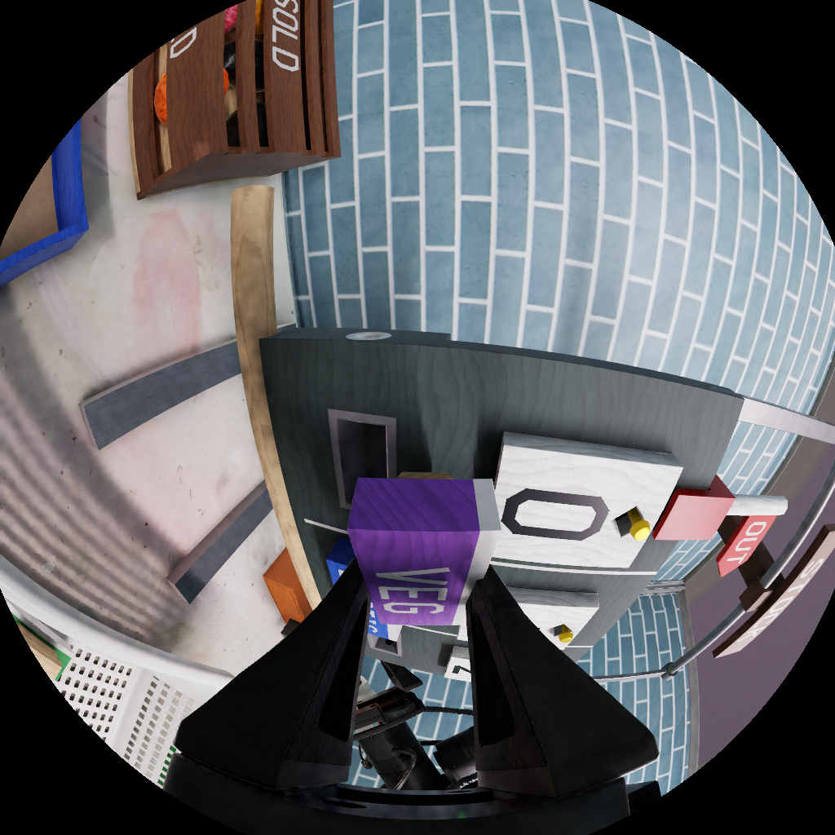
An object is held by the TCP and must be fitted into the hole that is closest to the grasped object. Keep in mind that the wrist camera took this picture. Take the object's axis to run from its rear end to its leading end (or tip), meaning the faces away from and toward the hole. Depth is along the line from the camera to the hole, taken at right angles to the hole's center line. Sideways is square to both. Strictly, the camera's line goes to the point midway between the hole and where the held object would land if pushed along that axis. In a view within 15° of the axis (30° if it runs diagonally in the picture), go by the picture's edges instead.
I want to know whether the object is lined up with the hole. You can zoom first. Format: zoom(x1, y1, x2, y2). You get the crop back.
zoom(240, 270, 590, 620)
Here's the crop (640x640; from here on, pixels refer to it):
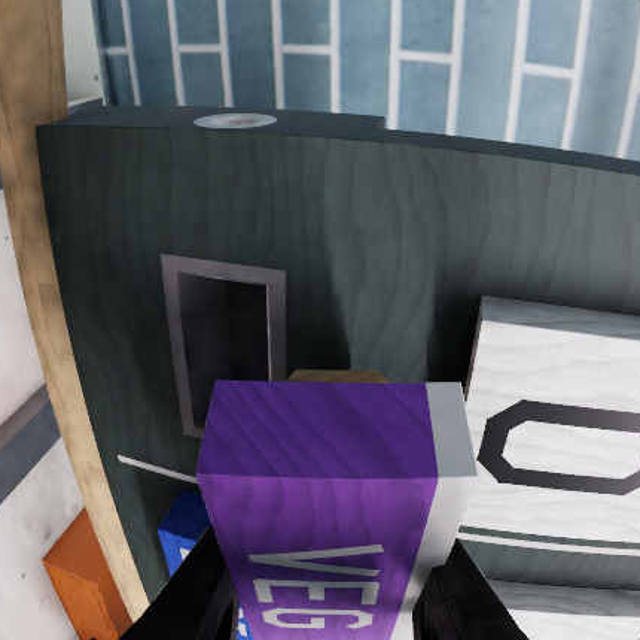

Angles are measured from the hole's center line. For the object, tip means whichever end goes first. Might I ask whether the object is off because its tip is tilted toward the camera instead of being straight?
Yes

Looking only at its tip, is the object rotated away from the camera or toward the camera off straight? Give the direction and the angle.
Toward the camera, 5°

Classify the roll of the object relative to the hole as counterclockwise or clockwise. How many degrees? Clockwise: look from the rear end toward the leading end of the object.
0 degrees

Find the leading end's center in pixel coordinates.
(336, 431)

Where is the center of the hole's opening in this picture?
(227, 364)

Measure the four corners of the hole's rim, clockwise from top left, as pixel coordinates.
(178, 273), (267, 286), (272, 443), (196, 425)

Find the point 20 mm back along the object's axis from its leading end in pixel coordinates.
(335, 515)

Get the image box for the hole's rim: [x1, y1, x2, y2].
[178, 273, 272, 443]

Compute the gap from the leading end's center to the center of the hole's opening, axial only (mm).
7.7

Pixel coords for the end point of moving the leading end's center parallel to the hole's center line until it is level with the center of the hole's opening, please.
(344, 409)

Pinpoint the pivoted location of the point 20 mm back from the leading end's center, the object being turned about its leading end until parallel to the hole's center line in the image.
(309, 500)
